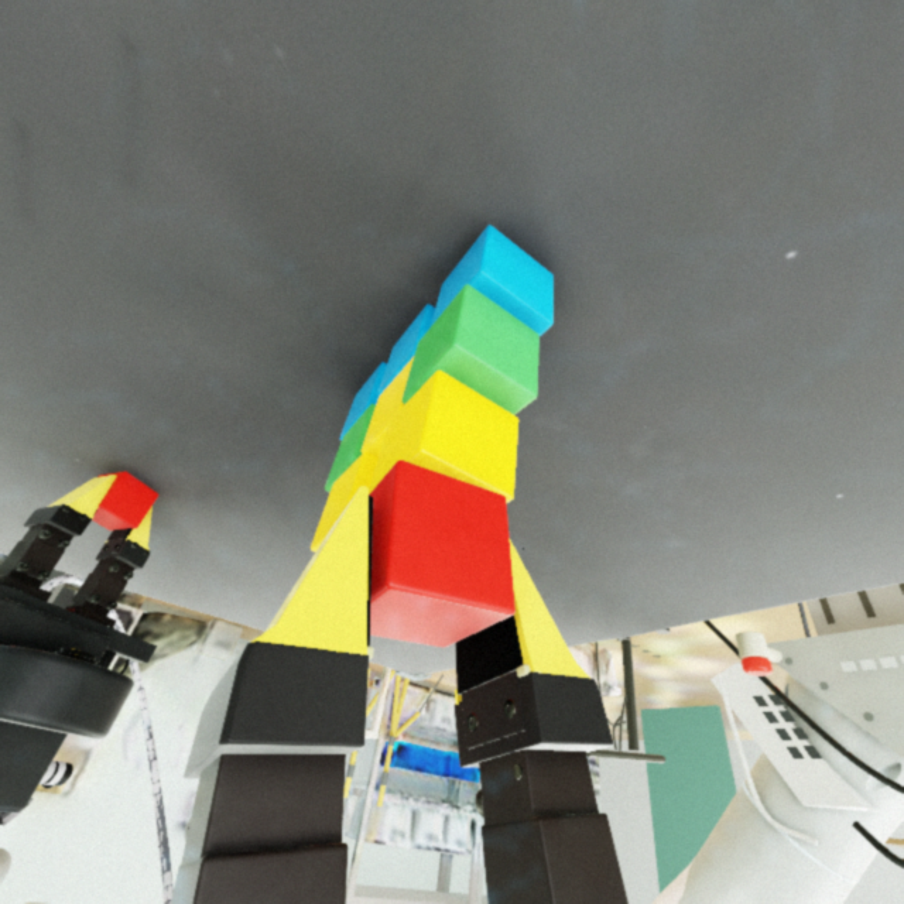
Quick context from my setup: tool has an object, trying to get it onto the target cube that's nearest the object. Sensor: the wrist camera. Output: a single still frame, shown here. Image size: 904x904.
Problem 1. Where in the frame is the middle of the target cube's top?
(437,498)
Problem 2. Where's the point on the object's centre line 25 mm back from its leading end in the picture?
(421,601)
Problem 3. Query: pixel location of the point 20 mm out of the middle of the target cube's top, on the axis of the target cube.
(425,567)
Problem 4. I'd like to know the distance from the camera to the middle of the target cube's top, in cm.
12.5 cm
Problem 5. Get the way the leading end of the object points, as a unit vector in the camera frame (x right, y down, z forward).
[0.00, -0.79, 0.62]
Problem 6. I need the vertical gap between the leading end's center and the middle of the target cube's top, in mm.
5.5 mm
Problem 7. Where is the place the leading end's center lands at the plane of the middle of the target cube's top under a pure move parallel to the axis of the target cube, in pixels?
(429,487)
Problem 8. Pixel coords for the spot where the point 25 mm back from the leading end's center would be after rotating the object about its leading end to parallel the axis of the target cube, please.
(406,600)
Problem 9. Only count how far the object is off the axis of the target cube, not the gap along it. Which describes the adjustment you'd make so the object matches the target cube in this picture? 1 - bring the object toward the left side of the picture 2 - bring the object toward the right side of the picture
2
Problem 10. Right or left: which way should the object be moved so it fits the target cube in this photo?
right
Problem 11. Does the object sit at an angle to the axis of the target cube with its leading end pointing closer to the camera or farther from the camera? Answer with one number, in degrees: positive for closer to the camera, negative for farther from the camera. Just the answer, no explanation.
-1
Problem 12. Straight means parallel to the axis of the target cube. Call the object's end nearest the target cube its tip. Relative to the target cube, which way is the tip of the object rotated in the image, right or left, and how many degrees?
Left, 8 degrees
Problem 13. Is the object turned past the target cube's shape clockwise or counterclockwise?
counterclockwise
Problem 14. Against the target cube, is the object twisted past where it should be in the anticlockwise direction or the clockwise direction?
anticlockwise
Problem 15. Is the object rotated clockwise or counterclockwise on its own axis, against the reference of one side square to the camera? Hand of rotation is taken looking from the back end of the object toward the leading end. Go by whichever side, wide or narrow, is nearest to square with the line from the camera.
Clockwise
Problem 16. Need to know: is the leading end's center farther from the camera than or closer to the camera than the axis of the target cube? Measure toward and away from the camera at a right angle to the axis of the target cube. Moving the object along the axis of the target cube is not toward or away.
Closer
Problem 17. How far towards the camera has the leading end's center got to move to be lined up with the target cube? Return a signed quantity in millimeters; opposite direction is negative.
-4.9
